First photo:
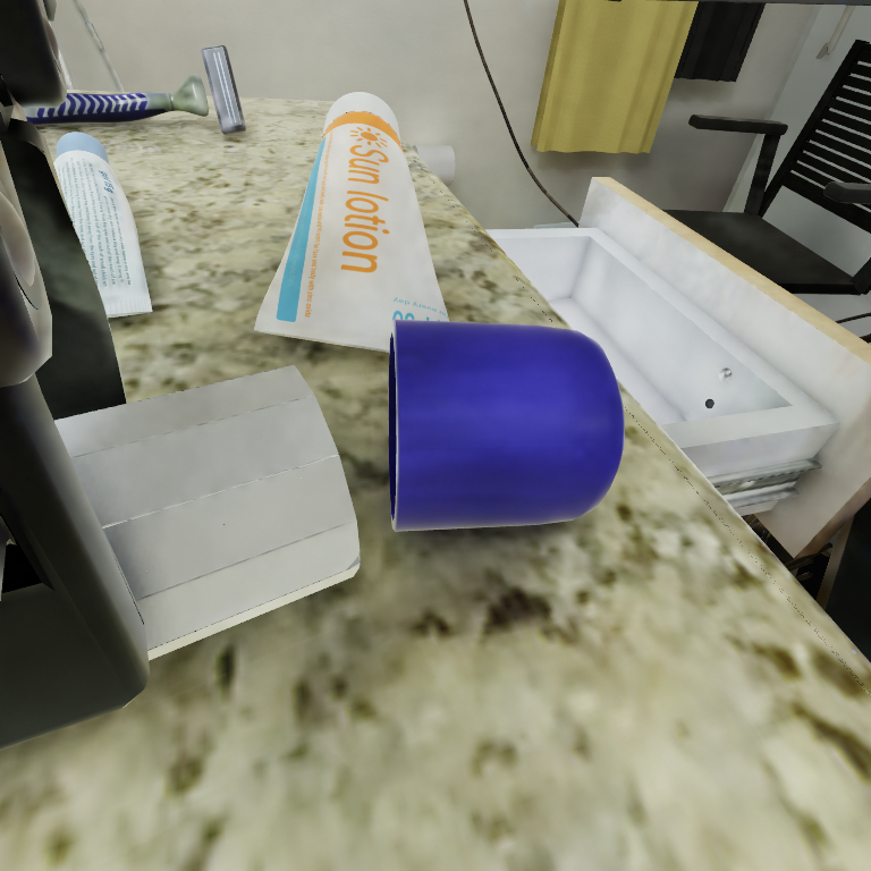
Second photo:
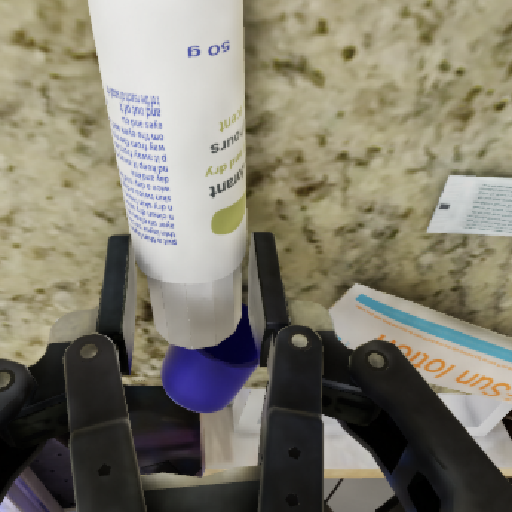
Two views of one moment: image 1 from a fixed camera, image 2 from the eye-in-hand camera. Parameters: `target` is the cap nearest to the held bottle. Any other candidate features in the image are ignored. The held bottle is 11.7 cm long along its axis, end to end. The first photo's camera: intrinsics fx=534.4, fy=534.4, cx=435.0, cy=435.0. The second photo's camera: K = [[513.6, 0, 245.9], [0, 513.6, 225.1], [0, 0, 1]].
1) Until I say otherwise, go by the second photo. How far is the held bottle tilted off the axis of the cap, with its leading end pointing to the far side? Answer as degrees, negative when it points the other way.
10

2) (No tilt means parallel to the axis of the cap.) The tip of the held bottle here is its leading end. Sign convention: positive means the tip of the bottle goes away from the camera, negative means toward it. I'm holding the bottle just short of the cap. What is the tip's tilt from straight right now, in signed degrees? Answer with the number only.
10

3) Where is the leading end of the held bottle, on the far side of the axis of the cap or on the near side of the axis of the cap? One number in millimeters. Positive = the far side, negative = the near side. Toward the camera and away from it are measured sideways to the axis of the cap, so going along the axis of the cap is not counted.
-13.3

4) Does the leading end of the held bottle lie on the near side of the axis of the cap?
Yes

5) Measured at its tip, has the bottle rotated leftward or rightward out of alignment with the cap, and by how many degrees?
Rightward, 22°

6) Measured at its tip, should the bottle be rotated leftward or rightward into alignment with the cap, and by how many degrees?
Leftward, 22°
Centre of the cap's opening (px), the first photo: [392, 426]
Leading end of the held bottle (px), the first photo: [318, 470]
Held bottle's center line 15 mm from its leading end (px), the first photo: [213, 504]
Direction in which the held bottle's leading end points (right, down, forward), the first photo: [0.87, -0.28, 0.40]
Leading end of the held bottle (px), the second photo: [197, 313]
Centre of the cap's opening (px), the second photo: [227, 328]
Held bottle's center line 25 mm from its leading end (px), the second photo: [193, 264]
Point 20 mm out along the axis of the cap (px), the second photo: [246, 295]
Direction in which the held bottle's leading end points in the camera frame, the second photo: [0.00, 0.78, 0.62]
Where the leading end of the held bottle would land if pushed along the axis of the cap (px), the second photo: [187, 333]
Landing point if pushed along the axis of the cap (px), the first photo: [397, 470]

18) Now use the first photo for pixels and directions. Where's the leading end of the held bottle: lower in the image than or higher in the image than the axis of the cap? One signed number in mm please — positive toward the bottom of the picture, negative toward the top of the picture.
7.2

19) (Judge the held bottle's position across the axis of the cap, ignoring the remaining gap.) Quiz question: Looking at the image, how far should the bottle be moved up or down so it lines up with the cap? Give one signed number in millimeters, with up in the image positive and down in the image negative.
+7.2 mm

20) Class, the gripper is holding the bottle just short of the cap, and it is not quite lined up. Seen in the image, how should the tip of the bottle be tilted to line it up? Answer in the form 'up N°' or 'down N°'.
down 17°
